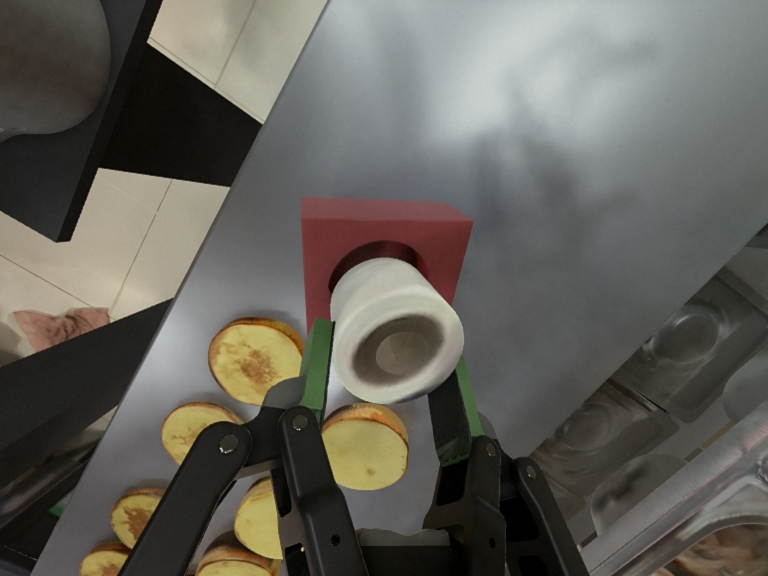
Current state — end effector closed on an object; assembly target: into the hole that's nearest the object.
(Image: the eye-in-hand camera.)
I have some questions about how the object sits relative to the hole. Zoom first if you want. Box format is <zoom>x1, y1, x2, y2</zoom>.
<zoom>220, 180, 430, 390</zoom>
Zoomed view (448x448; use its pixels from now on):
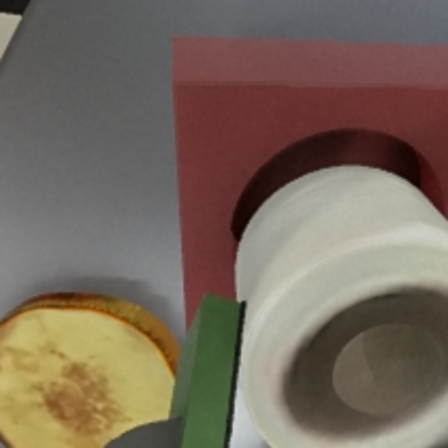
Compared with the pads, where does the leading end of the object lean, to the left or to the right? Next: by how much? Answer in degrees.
0°
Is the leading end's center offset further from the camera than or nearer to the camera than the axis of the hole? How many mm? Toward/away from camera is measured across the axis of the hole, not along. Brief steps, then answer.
Leading end at x=344, y=267, hole at x=341, y=231
Gap along the axis ≈ 8.7 mm
Pushed straight in, it lands at x=336, y=250
Its miss has a component of 14.7 px further from the camera
Scale that way ≈ 2.92 px/mm
Offset = 14.7 / 2.92 = 5.0 mm
=> Further, 5.0 mm
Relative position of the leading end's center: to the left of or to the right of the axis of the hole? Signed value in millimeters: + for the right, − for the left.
-3.3
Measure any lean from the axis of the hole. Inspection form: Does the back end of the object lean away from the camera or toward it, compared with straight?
The back end leans 9° toward the camera.
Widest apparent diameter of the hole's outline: 220 px
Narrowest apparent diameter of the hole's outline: 182 px
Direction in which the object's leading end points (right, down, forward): [-0.19, -0.39, 0.90]
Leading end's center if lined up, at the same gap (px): x=349, y=248
